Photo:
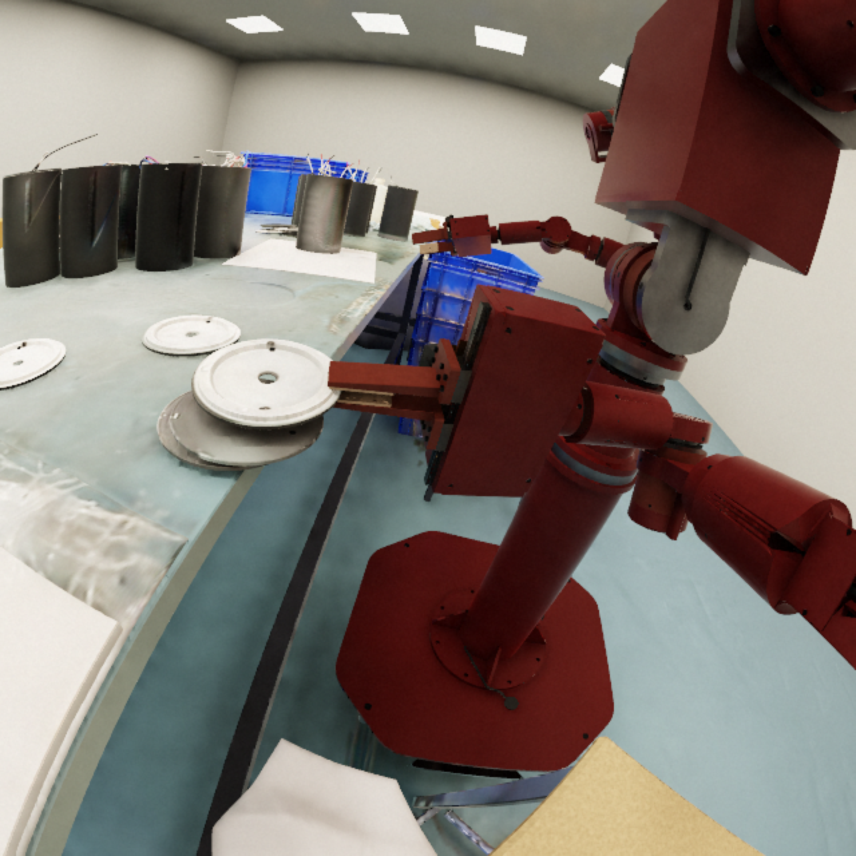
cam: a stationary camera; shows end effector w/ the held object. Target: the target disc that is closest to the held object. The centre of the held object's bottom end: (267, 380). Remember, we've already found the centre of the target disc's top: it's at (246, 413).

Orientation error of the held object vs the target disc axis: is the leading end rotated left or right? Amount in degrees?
2° right
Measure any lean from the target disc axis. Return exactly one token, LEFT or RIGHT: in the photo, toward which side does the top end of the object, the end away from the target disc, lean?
LEFT
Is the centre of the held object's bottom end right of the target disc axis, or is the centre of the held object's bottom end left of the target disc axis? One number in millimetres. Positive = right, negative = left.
12.2
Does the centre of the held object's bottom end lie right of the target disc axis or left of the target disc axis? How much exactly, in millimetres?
12.2 mm right
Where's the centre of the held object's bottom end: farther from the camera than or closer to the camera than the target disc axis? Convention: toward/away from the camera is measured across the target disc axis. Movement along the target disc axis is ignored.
farther
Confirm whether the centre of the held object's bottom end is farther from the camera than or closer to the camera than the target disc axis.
farther
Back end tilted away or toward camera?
toward
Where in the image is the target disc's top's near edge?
(245, 462)
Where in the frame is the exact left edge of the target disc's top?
(170, 412)
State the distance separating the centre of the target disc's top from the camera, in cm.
25.7 cm
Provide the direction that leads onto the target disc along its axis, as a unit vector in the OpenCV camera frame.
[-0.22, 0.84, 0.50]
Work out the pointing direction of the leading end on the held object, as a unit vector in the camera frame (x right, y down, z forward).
[-0.23, 0.76, 0.60]
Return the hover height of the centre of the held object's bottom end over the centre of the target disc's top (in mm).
14.9
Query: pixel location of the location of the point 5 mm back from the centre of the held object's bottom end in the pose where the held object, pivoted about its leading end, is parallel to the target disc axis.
(267, 372)
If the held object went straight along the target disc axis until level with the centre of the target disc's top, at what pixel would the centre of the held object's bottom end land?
(266, 401)
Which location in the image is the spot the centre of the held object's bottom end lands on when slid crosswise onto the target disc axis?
(246, 391)
